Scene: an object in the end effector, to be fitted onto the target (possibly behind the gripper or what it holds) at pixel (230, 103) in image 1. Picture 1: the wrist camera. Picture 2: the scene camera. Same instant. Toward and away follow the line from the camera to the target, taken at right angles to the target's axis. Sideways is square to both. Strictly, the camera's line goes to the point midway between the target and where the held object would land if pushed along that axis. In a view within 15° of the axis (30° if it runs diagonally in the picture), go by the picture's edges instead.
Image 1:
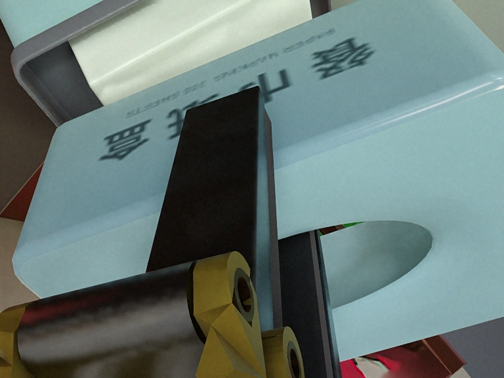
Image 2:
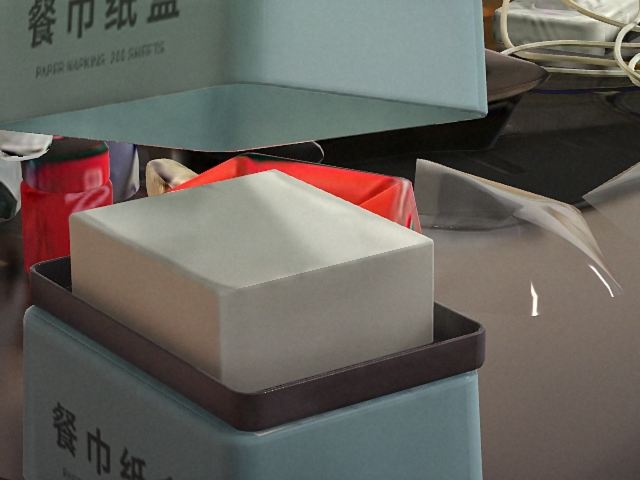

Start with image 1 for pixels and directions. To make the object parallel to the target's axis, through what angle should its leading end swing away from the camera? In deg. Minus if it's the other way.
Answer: -19
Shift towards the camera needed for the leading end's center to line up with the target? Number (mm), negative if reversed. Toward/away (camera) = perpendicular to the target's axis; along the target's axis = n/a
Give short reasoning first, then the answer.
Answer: Image 1: leading end at (273, 165), target at (230, 103)
Image 2: leading end at (229, 121), target at (248, 225)
Let g be the gap along the axis, d the offset away from image 1's camera, and s the offset to the right in image 1
s ≈ -1.5 mm
In image 1 it looks 33.2 mm out along the axis: 0.7 g + 0.72 d = 33.2
In image 2 it looks 36.8 mm out along the axis: 0.94 g - 0.23 d - 0.23 s = 36.8
Solving: g = 40.4 mm, d = 6.8 mm
Answer: 6.8
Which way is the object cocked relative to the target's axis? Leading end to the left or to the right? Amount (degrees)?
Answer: 15° right
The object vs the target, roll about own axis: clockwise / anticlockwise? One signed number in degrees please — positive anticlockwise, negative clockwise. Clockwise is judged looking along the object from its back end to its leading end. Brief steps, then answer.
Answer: Across its leading end, its midline runs from (117, 222) to (453, 99)
Matched to the target, that would run from (111, 214) to (453, 110)
So it's rolled about 4° anticlockwise
Answer: 4
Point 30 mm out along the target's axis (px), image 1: (259, 140)
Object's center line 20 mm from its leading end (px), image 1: (279, 193)
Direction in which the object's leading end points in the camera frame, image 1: [-0.08, -0.64, 0.76]
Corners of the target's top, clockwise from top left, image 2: (66, 212), (275, 167), (436, 238), (216, 293)
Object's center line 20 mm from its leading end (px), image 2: (230, 65)
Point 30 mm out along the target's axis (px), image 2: (246, 145)
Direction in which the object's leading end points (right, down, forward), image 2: [-0.02, 1.00, -0.08]
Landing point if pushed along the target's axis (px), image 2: (231, 229)
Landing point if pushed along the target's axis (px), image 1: (234, 113)
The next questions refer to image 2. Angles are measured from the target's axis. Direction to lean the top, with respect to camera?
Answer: Toward the camera.
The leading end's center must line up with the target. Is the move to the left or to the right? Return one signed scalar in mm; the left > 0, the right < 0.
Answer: -6.1
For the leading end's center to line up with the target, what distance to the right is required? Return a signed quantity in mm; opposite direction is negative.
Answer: 6.1
